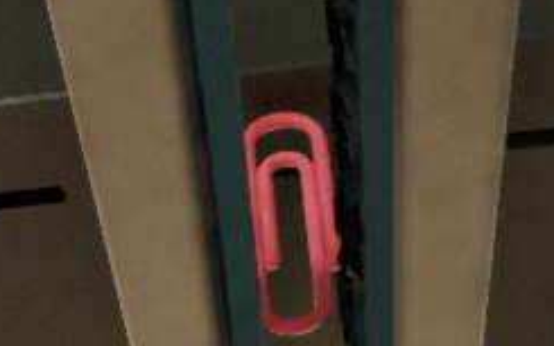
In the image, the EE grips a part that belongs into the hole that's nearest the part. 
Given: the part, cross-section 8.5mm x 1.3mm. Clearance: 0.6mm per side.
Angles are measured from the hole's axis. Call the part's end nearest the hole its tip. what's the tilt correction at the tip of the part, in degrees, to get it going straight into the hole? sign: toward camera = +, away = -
+4°
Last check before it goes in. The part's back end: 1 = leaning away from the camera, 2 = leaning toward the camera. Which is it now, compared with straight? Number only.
2
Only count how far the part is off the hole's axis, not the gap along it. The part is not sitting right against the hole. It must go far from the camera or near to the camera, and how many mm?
Far from the camera, by 8.1 mm.
